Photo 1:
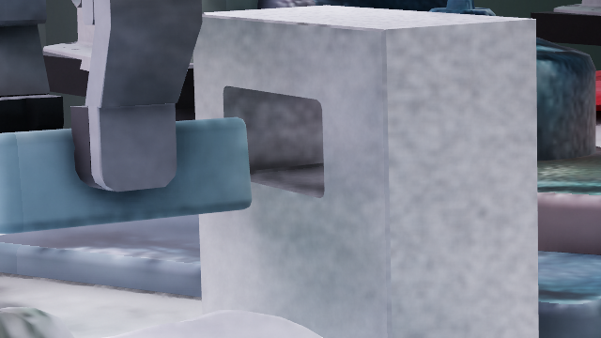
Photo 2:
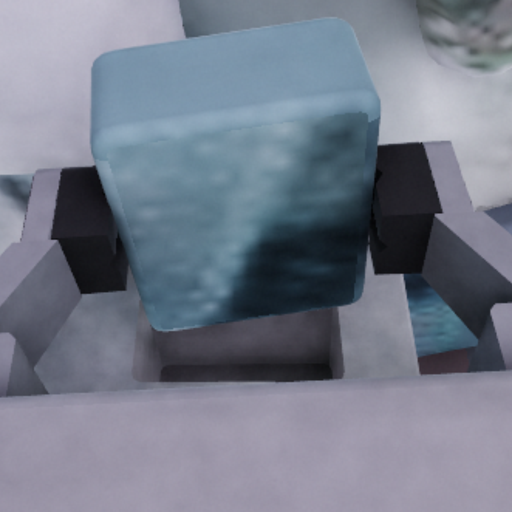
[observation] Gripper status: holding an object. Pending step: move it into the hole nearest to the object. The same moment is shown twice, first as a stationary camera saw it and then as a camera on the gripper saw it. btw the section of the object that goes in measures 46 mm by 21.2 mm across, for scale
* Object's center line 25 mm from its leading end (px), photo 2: (241, 212)
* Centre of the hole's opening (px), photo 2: (236, 334)
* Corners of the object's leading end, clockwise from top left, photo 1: (162, 125), (250, 116), (257, 207), (168, 208)
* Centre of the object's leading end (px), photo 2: (250, 279)
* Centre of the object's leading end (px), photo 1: (207, 164)
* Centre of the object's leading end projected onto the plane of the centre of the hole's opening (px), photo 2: (254, 315)
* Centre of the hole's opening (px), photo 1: (271, 139)
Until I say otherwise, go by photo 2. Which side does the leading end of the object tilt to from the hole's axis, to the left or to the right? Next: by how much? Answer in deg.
1° right
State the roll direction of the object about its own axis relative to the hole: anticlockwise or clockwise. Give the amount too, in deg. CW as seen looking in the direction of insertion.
8° anticlockwise
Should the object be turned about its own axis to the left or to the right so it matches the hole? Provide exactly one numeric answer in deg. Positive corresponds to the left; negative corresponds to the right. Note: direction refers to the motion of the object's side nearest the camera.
8
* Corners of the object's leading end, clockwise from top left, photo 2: (151, 255), (338, 227), (359, 306), (155, 336)
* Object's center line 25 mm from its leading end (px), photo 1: (113, 172)
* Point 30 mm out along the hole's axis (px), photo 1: (159, 151)
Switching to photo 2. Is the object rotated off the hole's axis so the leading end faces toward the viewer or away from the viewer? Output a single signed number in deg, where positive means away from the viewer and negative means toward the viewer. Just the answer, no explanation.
1
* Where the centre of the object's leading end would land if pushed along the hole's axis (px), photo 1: (263, 158)
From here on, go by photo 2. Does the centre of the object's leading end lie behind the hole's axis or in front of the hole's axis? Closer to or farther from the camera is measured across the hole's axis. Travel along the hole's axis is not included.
Behind
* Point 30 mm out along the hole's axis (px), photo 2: (227, 261)
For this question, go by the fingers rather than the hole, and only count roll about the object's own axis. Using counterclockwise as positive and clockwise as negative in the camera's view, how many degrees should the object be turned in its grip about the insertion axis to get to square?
-5°
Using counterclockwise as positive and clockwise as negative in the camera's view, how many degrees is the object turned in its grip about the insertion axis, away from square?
+5°
